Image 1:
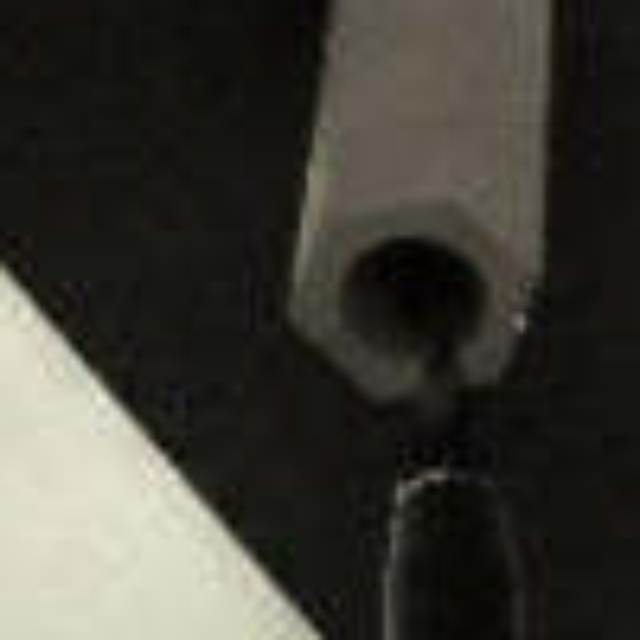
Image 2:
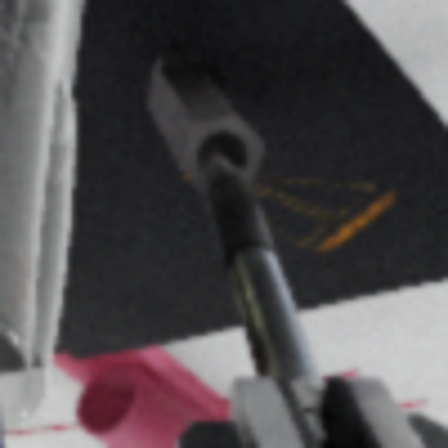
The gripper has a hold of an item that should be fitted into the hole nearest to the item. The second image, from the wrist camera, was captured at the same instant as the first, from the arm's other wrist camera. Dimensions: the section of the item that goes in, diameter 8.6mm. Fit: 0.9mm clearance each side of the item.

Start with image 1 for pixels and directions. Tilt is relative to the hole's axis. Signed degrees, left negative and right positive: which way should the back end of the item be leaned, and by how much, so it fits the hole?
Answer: -4°

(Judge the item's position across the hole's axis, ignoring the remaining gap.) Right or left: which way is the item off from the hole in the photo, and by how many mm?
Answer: Right, 2.2 mm
